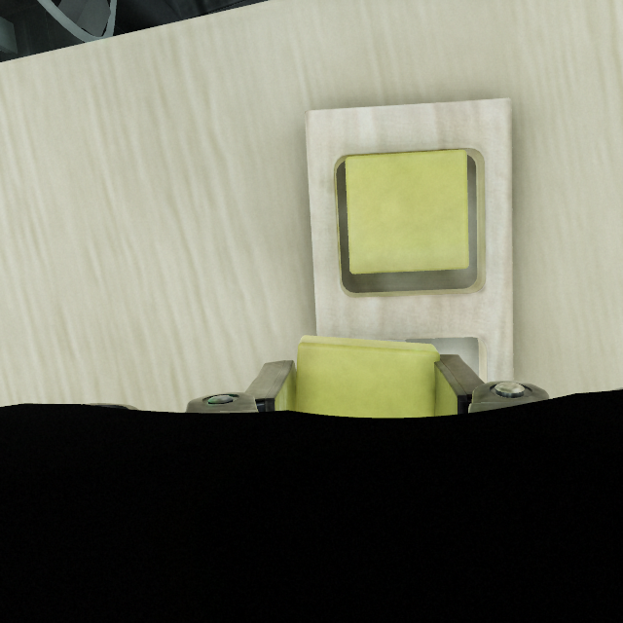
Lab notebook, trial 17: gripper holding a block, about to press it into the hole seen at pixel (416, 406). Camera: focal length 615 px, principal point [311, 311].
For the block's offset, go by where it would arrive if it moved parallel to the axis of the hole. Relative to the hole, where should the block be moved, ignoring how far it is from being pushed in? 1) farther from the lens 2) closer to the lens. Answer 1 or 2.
1

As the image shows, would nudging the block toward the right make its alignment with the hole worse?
No

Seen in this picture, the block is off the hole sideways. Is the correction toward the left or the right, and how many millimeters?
Toward the right, 13.3 mm

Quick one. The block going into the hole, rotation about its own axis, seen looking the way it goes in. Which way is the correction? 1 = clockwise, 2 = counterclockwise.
2

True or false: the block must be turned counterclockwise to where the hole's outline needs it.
True

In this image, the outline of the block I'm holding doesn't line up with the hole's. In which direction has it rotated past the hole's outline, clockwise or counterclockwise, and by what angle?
Clockwise, 6°.

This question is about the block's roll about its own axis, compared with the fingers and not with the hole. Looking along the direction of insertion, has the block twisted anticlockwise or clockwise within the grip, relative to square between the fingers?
clockwise

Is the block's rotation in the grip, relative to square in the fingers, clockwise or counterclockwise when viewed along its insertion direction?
Clockwise
